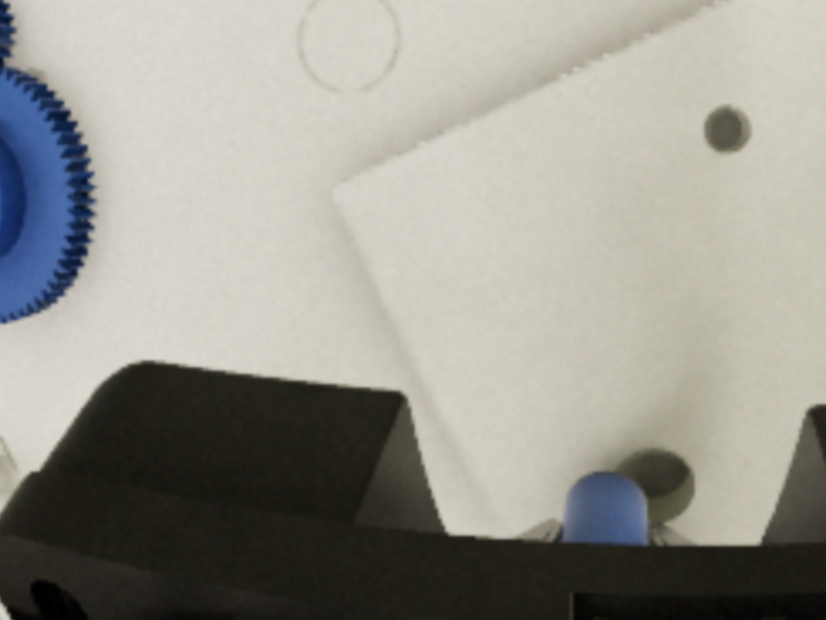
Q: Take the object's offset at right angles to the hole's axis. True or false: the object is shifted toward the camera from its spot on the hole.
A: False
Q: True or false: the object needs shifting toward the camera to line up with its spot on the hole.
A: True
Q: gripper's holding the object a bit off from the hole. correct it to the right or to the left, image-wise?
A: to the right
